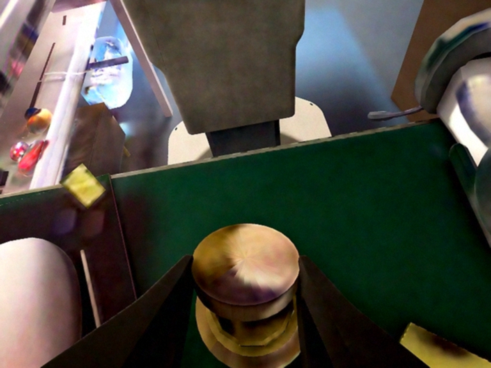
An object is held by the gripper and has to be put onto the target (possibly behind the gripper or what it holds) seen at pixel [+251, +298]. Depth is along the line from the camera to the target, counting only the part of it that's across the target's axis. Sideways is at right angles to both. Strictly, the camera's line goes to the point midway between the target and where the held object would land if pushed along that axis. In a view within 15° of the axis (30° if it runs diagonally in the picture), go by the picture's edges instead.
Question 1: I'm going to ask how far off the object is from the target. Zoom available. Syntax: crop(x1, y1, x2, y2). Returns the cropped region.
crop(130, 130, 340, 340)
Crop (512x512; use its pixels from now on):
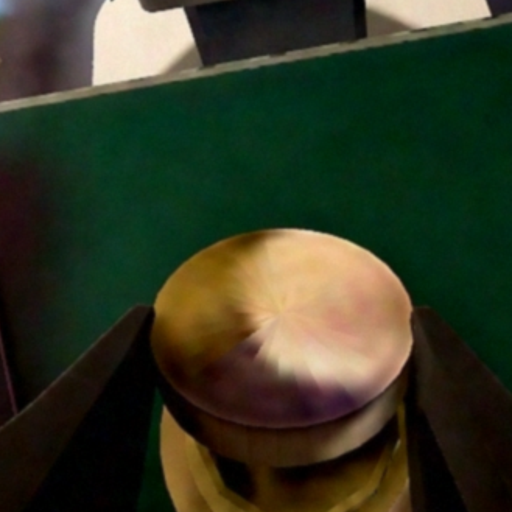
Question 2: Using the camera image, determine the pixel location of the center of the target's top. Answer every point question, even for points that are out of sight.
(295, 411)
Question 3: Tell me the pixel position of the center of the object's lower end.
(282, 351)
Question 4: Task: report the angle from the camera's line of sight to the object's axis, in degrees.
41
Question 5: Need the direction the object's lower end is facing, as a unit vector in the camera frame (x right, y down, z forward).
[0.02, 0.85, 0.53]
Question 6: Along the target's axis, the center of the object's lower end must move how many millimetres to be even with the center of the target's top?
Hard to tell when looking along the axis: about 2 to 16 mm. A look from the side would help.
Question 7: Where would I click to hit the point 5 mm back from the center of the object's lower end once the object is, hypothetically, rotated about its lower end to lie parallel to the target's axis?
(278, 341)
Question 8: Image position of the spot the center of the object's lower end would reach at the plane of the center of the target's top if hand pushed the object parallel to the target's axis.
(290, 369)
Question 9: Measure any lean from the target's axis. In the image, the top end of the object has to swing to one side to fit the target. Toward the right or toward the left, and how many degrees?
Toward the left, 15°
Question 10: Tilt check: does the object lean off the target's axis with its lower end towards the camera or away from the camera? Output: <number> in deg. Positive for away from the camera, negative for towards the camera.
-21
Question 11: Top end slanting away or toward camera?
away
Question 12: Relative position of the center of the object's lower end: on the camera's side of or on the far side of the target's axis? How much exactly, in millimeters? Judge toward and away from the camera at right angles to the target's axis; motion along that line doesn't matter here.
7 mm to the far side
